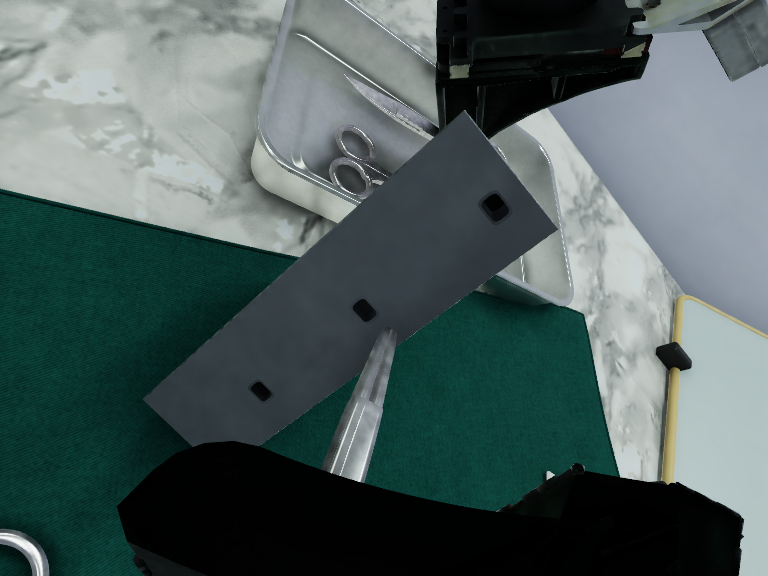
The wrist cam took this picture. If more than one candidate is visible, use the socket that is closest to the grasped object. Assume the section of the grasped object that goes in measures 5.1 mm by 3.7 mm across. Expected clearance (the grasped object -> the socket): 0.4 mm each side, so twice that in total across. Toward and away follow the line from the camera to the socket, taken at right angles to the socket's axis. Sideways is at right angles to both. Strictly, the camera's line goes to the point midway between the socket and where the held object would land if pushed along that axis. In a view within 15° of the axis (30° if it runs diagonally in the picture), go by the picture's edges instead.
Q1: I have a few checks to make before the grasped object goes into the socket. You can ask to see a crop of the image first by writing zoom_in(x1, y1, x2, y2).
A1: zoom_in(300, 250, 520, 470)
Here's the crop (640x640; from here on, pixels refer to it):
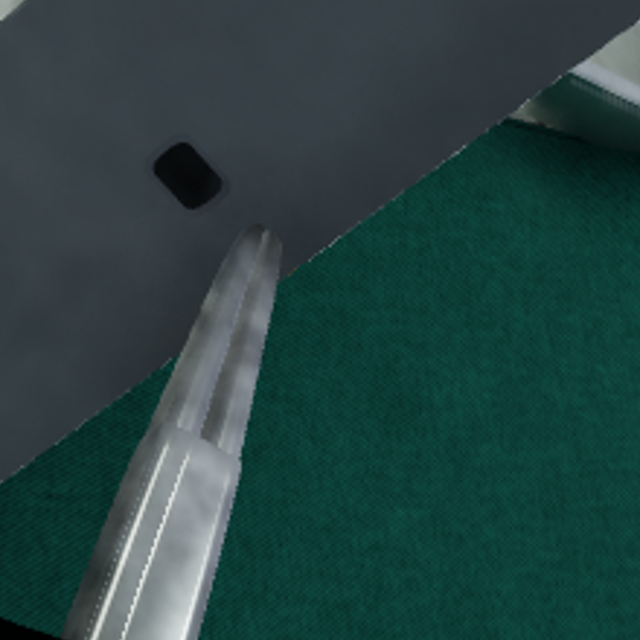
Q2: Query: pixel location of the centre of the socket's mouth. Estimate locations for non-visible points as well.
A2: (187, 176)
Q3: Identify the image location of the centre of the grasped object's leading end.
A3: (262, 232)
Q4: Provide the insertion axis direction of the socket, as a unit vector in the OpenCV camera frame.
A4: [0.16, -0.34, 0.92]
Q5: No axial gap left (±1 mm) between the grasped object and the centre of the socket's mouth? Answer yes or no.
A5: No
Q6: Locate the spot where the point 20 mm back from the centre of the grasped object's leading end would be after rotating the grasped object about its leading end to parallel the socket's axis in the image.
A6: (212, 372)
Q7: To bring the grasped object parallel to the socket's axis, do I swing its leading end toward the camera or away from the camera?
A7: Away
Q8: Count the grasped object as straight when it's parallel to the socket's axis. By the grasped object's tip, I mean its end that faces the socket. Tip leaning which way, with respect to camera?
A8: Toward the camera.
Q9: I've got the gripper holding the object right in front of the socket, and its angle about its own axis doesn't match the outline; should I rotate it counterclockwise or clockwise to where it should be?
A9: Rotate it 16° clockwise.
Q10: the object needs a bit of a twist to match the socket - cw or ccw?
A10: cw
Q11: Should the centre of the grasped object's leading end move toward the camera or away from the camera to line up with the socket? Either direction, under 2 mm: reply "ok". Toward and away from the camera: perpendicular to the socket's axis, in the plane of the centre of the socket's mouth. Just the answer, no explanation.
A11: Away
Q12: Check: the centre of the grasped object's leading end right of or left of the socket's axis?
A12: Right
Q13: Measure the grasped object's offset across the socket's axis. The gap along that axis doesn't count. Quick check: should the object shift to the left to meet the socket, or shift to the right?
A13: It should shift to the left.
